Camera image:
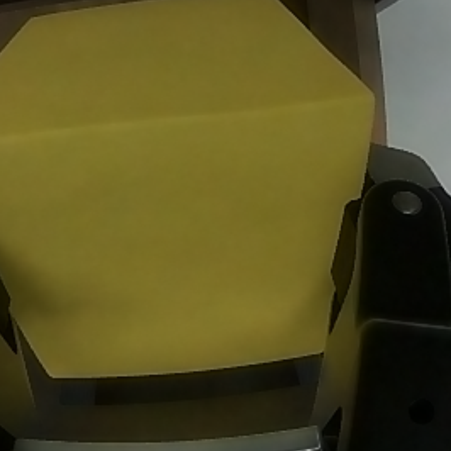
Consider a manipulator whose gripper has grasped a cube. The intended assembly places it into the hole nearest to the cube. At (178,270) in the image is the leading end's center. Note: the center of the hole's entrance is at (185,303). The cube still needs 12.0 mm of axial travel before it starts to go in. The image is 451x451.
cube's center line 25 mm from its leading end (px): (167,194)
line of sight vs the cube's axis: 42 deg
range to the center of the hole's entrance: 12.4 cm
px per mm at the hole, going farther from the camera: 2.6
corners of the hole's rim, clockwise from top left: (87,244), (273,223), (329,379), (56,405)
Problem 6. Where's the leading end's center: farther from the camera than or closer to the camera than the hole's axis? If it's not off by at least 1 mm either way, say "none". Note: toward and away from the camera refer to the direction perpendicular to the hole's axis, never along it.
none
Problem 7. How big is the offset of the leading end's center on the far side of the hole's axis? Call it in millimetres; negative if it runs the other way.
0.2
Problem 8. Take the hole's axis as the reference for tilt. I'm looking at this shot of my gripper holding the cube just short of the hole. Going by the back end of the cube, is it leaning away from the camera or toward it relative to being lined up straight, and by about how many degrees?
Toward the camera, 7°
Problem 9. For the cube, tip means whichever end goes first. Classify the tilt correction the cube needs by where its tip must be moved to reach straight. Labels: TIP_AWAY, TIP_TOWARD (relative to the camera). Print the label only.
TIP_TOWARD
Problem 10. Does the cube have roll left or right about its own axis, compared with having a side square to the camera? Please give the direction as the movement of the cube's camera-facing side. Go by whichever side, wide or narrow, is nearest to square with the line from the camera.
left
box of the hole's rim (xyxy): [56, 223, 329, 405]
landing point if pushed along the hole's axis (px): (183,303)
